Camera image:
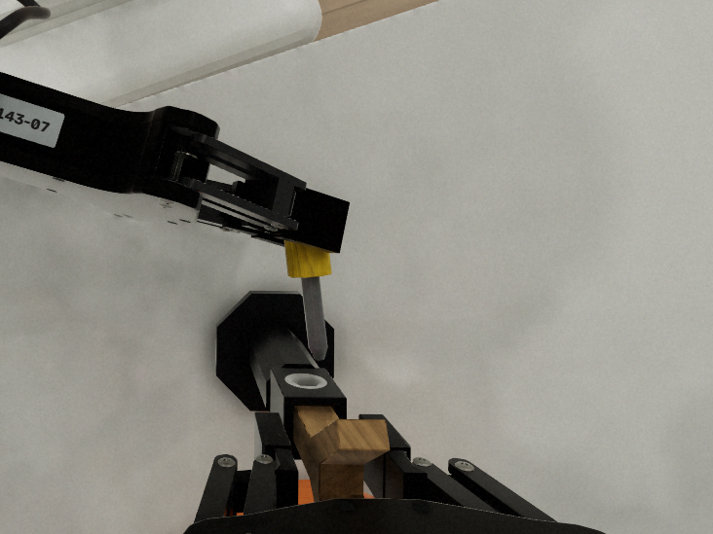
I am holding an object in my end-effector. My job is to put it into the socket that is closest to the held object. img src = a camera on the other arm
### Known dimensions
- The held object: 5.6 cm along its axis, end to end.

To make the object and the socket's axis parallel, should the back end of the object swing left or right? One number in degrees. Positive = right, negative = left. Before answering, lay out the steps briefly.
Leading end at [319, 359]
30 mm back along its center line: [309, 270]
If it were straight, that would be at [320, 271]
The difference has a component of 11.3 px left
At about 3.01 px/mm, that's 11.3 / 3.01 = 3.8 mm
Its back end leans asin(3.8 / 30) = 7° that way, so its leading end points right
Final answer: 7
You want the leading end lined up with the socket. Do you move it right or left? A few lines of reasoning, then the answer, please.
Leading end at [319, 359], socket at [305, 380]
Gap along the axis ≈ 7.6 mm
Pushed straight in, it lands at [319, 382]
Its miss has a component of 13.6 px right
Scale that way ≈ 3.04 px/mm
Offset = 13.6 / 3.04 = 4.5 mm
Final answer: Left
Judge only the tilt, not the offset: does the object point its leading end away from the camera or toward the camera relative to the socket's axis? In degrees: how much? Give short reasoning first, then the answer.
If it were straight, the object would be seen about 72° from end-on
It's seen about 77° from end-on
Its back end leans 77 - 72 = 5° away from the camera, so its leading end points toward the camera
Final answer: Toward, 5 degrees
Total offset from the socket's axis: 4.5 mm
